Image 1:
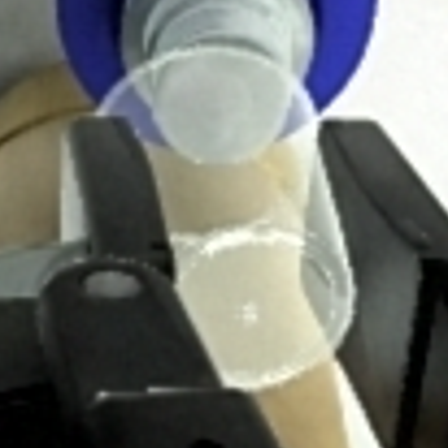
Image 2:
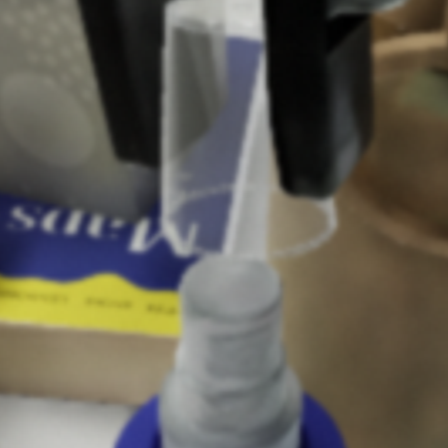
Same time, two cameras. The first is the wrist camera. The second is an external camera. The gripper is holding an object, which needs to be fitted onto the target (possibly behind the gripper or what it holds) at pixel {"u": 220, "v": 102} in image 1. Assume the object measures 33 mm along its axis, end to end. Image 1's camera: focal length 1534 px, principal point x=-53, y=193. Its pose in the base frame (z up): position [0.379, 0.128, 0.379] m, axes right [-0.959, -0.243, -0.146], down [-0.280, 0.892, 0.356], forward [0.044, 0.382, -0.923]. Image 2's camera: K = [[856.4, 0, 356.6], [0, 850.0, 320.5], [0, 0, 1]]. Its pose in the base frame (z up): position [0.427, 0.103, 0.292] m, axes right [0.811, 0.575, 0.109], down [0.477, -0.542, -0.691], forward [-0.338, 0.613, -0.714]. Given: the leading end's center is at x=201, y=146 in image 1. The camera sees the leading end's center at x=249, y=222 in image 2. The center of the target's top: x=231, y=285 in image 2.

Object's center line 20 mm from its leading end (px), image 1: x=229, y=240
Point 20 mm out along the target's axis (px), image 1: x=223, y=154
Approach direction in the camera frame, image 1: [0.15, -0.36, 0.92]
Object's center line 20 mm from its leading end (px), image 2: x=245, y=98
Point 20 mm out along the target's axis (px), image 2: x=232, y=192
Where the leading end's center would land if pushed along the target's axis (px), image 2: x=247, y=285
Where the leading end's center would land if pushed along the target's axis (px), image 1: x=200, y=110
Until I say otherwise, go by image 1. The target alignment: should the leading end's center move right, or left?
Right
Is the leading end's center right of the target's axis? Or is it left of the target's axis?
Left
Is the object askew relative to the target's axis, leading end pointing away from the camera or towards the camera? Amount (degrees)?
13° towards
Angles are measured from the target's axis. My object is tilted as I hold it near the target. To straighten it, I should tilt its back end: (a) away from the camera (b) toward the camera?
b
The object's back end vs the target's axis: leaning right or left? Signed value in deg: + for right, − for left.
8
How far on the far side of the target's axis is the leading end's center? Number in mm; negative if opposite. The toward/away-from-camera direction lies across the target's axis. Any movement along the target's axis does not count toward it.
1
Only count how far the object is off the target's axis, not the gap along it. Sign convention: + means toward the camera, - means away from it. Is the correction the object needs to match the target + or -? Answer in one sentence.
The correction is +.
